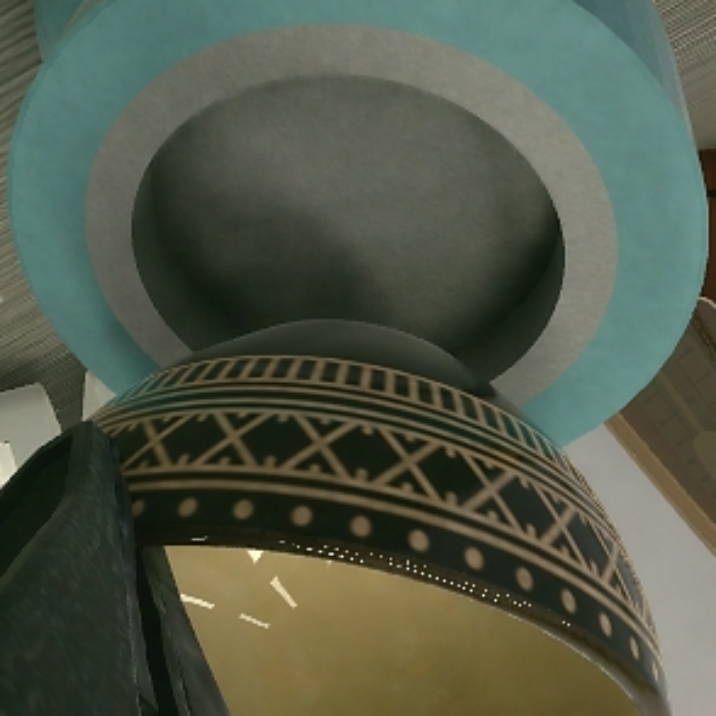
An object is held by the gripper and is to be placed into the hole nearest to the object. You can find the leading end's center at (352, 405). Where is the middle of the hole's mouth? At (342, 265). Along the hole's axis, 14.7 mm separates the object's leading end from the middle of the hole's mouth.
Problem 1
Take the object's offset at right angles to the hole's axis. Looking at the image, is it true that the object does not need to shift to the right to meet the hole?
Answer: Yes
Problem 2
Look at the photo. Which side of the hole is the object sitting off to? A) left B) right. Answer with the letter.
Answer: B
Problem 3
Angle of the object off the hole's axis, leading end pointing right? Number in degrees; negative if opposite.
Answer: 1
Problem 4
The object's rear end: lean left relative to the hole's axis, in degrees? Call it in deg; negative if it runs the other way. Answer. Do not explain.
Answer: 1
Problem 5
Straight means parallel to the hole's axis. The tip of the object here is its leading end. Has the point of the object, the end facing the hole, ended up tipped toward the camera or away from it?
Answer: Toward the camera
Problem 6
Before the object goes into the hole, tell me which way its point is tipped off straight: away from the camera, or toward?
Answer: Toward
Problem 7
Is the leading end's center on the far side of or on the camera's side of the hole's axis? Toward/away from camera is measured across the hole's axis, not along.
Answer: Far side
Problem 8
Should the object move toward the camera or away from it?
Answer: toward
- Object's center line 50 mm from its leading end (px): (311, 651)
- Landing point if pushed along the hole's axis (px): (360, 353)
